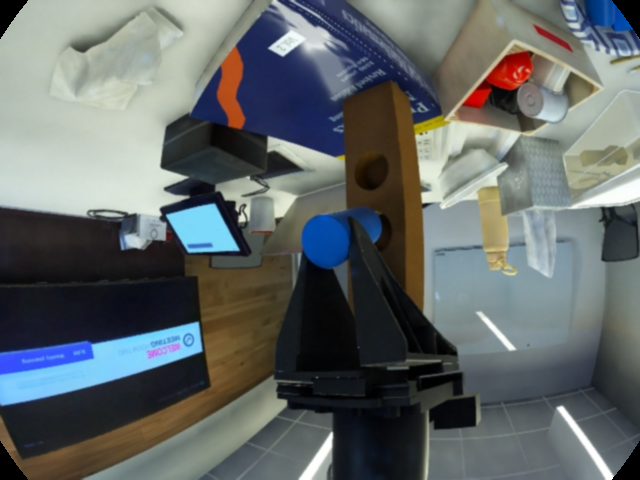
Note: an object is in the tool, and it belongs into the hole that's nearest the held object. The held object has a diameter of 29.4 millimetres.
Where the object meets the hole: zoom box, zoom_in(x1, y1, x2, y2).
zoom_in(260, 130, 450, 320)
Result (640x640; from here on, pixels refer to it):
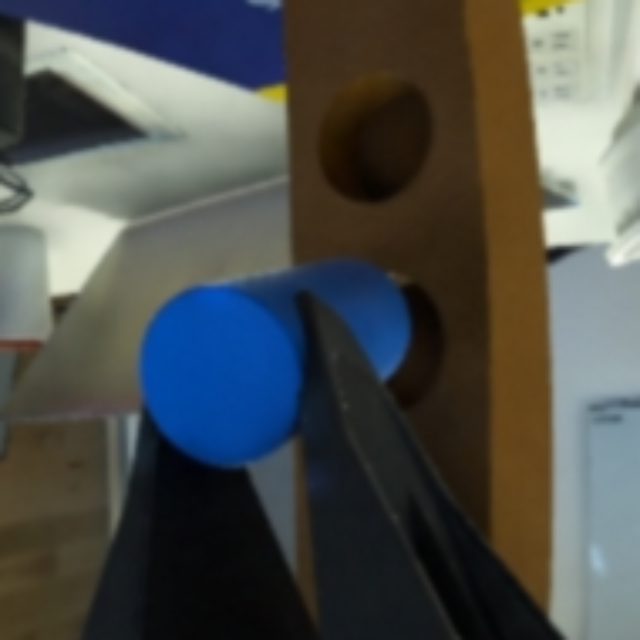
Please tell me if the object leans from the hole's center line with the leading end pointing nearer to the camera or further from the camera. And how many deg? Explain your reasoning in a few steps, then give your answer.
Leading end at (346, 324)
50 mm back along its center line: (243, 366)
If it were straight, that would be at (182, 304)
The difference has a component of 56.1 px nearer to the camera
At about 4.24 px/mm, that's 56.1 / 4.24 = 13.2 mm
Its rear end leans asin(13.2 / 50) = 15° that way, so its leading end points further from the camera
Final answer: Further, 15°
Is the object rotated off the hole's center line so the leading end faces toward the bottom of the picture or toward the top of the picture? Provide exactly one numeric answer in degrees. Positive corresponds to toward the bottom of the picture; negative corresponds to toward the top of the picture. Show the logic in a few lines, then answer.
Leading end at (346, 324)
50 mm back along its center line: (243, 366)
If it were straight, that would be at (182, 304)
The difference has a component of 54.9 px toward the bottom of the picture
At about 5.84 px/mm, that's 54.9 / 5.84 = 9.4 mm
Its rear end leans asin(9.4 / 50) = 11° that way, so its leading end points toward the top of the picture
Final answer: -11
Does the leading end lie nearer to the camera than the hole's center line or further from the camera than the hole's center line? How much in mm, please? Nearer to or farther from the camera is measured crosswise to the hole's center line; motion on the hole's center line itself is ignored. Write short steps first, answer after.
Leading end at (346, 324), hole at (381, 344)
Gap along the axis ≈ 20.3 mm
Pushed straight in, it lands at (394, 330)
Its miss has a component of 11.9 px nearer to the camera
Scale that way ≈ 3.54 px/mm
Offset = 11.9 / 3.54 = 3.4 mm
Final answer: Nearer, 3.4 mm
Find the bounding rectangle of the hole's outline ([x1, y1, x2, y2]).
[324, 274, 443, 415]
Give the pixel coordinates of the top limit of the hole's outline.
(389, 273)
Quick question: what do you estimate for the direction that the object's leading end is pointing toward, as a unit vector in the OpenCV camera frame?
[0.49, -0.19, 0.85]
